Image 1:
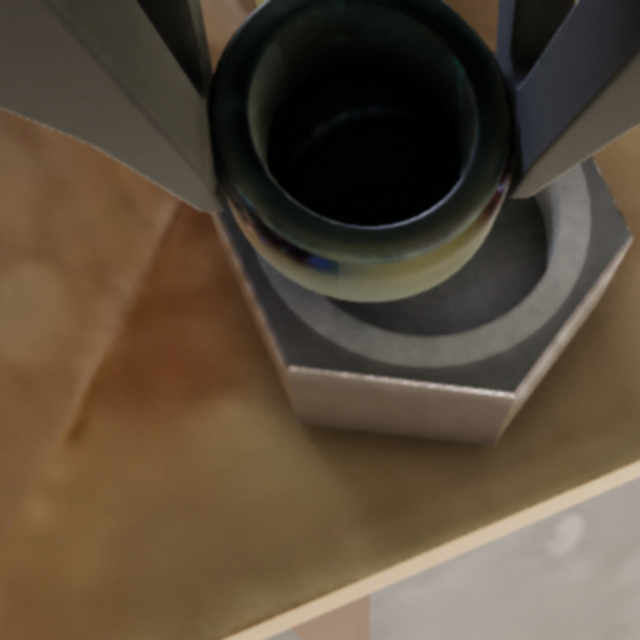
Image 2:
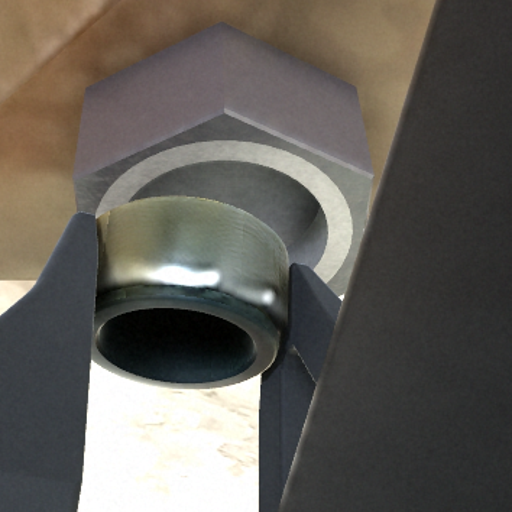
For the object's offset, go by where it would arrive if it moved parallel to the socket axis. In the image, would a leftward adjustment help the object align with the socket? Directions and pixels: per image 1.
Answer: No

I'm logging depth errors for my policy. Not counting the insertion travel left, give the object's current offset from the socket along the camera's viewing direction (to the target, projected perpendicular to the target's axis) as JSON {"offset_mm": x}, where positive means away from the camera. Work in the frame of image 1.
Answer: {"offset_mm": 0.7}

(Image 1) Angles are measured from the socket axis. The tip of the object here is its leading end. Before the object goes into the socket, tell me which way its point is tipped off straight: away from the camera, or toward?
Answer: Away
